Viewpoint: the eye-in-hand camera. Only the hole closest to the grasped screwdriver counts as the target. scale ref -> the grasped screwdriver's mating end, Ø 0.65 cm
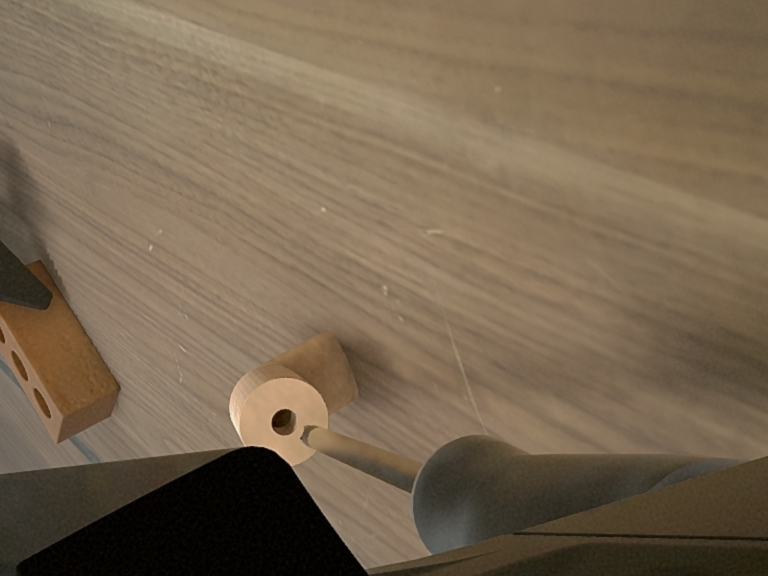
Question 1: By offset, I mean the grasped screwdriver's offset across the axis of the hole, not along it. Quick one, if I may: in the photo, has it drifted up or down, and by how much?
Down, 2.7 mm
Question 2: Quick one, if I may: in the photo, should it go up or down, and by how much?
Up, 2.7 mm
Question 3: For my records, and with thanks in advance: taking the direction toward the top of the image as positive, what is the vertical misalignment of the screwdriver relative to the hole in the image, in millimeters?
-2.7 mm
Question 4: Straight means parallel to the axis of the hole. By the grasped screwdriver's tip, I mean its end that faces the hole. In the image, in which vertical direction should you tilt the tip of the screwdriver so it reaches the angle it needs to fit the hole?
Up
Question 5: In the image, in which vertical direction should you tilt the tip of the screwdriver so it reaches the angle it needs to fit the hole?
Up
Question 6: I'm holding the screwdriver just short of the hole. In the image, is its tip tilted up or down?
Down
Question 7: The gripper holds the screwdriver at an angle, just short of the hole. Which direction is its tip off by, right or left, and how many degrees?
Left, 5 degrees
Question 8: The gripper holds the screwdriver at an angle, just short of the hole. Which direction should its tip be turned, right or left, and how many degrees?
Right, 5 degrees
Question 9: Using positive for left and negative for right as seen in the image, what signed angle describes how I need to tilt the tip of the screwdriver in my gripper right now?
-5°
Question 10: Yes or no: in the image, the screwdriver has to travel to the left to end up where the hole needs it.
Yes
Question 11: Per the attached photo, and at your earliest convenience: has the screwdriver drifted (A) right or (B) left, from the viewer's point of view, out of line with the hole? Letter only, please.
A
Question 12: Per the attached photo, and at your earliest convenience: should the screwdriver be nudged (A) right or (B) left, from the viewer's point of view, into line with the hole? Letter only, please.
B
